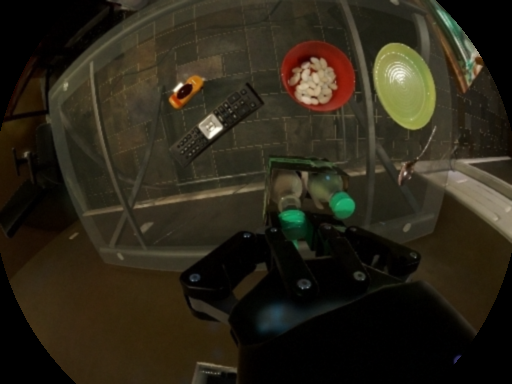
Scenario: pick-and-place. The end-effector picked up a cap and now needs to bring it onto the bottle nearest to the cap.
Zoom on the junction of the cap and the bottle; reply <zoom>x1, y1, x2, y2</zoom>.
<zoom>230, 160, 330, 260</zoom>
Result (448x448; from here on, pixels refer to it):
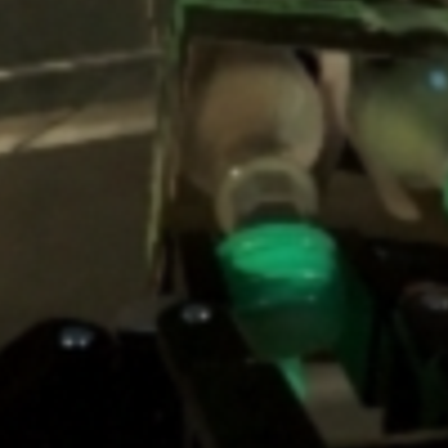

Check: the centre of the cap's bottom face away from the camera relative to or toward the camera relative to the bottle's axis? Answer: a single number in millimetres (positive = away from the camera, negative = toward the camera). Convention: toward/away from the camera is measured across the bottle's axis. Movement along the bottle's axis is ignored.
-11

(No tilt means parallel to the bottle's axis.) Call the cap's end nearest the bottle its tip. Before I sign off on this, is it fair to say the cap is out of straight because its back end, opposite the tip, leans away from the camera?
Yes

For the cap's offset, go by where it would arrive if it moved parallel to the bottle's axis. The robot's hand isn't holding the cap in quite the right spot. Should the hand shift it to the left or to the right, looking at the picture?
It should shift it to the right.

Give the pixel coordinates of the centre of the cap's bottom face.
(271, 258)

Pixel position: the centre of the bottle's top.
(273, 232)

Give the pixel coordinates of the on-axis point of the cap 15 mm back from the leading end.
(280, 326)

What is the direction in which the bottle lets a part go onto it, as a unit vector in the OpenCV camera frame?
[0.05, -0.39, 0.92]

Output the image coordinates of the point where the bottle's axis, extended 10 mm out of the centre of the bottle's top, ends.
(278, 254)

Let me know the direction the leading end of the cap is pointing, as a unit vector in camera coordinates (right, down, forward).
[0.00, -0.77, 0.64]

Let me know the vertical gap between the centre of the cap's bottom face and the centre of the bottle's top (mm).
28 mm

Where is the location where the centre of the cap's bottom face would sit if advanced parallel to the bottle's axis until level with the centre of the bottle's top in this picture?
(257, 194)

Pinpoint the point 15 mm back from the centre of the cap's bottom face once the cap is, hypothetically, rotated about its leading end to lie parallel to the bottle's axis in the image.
(281, 301)
